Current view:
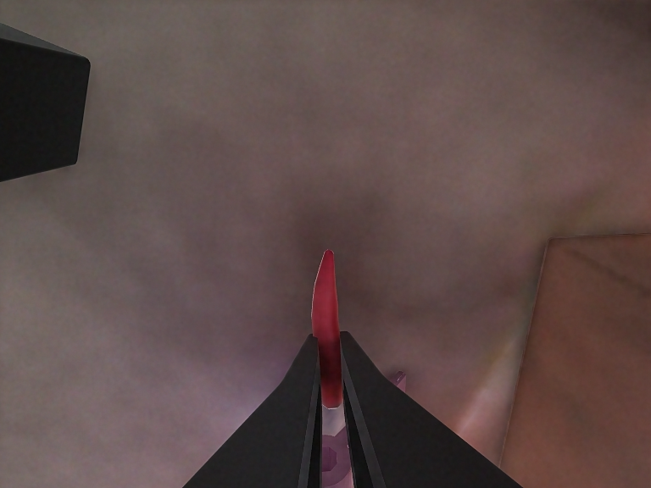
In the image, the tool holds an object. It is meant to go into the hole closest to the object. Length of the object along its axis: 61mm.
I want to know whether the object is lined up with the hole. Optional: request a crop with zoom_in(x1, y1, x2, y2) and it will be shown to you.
zoom_in(230, 278, 440, 488)
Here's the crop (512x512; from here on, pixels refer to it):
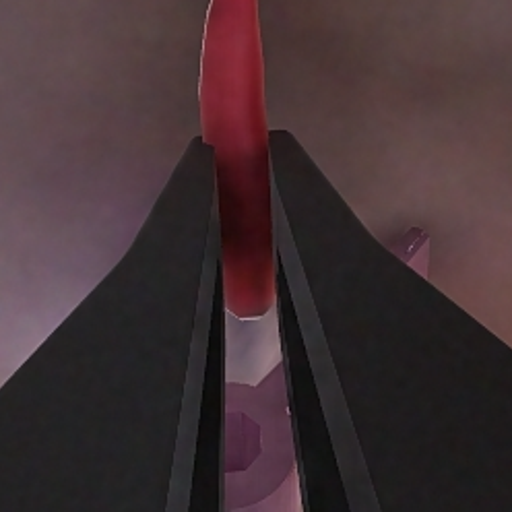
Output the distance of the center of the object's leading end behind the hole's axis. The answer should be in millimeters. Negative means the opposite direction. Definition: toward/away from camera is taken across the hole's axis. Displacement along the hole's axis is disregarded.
-3
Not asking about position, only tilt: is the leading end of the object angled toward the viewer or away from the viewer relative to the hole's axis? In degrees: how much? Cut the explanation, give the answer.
Away, 2.2°
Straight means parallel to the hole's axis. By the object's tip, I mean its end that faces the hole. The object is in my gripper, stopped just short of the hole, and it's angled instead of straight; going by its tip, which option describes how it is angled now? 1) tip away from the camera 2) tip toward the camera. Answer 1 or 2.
1
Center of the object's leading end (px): (250, 310)
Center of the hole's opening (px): (230, 441)
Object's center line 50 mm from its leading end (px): (230, 12)
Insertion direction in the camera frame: [0.04, 0.93, 0.37]
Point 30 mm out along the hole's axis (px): (221, 300)
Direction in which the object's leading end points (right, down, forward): [0.05, 0.91, 0.40]
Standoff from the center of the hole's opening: 31 mm
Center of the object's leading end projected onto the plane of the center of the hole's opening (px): (256, 457)
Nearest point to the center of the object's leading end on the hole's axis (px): (221, 295)
